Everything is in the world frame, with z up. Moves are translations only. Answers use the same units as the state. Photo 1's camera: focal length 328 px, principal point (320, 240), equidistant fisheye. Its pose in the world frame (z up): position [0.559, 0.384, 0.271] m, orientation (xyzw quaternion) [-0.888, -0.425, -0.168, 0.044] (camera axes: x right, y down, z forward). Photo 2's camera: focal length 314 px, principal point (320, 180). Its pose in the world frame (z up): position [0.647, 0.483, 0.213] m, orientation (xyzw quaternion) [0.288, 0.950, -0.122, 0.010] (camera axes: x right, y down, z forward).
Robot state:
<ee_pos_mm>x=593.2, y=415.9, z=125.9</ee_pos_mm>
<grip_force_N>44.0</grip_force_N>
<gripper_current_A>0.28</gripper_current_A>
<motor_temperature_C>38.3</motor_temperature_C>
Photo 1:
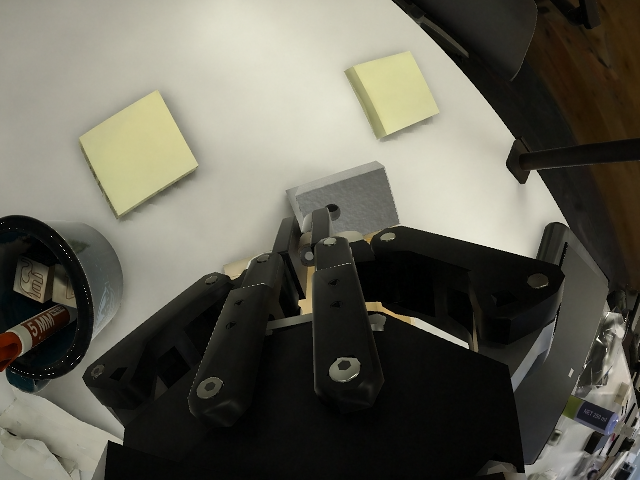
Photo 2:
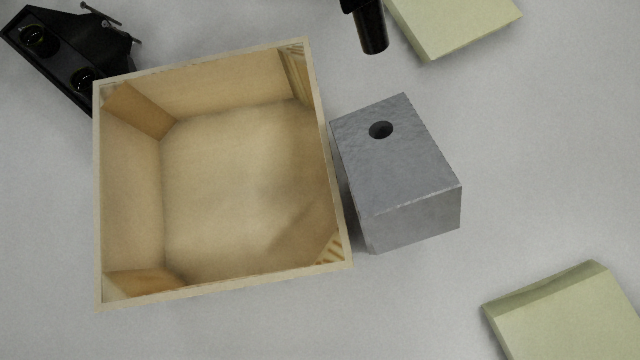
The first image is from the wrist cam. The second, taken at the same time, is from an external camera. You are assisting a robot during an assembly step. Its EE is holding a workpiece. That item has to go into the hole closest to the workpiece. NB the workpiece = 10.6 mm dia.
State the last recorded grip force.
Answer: 44.0 N

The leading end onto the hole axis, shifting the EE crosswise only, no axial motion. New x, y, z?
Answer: x=602.3, y=421.3, z=128.5

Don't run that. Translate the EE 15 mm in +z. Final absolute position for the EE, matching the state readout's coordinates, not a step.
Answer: x=593.2, y=415.9, z=140.9
